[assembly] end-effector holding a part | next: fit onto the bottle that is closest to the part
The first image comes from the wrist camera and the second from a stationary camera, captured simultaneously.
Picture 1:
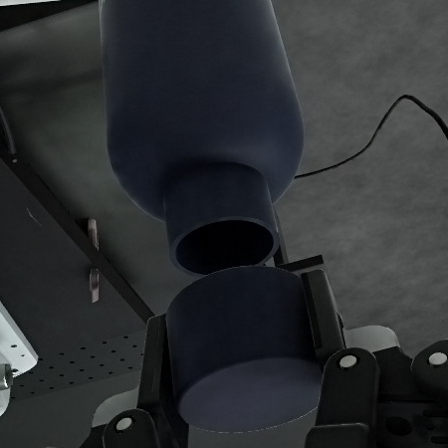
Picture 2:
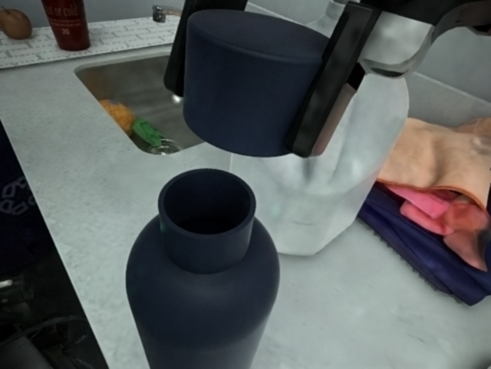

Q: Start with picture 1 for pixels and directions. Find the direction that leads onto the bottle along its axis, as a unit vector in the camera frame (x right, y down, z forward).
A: [-0.15, -0.79, 0.59]
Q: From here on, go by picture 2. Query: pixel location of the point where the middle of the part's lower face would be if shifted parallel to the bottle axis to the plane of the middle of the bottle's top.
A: (238, 185)
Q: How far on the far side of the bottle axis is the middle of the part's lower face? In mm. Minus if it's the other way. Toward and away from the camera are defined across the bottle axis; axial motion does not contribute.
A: 9.1
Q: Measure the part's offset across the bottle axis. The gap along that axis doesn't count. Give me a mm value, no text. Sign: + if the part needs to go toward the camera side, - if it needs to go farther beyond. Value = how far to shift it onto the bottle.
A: 9.1
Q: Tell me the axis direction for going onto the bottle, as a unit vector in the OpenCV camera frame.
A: [-0.11, 0.73, 0.68]
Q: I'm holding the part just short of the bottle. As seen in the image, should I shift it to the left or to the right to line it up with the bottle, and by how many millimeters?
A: To the left, 11.4 mm
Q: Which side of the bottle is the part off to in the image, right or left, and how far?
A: Right, 11.4 mm
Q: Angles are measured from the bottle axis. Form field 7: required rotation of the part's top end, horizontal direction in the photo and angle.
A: Left, 4°
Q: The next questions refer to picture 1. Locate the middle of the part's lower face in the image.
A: (239, 308)
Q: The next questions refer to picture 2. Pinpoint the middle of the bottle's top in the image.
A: (208, 199)
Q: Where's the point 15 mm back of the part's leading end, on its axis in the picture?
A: (256, 76)
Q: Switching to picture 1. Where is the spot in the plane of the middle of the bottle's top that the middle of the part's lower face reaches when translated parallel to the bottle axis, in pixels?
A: (224, 223)
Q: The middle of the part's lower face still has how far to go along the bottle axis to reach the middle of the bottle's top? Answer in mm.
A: 29.7 mm
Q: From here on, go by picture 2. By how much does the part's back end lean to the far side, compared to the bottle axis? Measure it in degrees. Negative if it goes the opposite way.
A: 3
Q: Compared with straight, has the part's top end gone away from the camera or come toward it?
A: Away
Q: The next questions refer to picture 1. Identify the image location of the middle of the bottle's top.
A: (224, 249)
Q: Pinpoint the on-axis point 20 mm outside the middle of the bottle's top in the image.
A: (233, 302)
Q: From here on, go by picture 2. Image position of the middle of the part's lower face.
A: (247, 121)
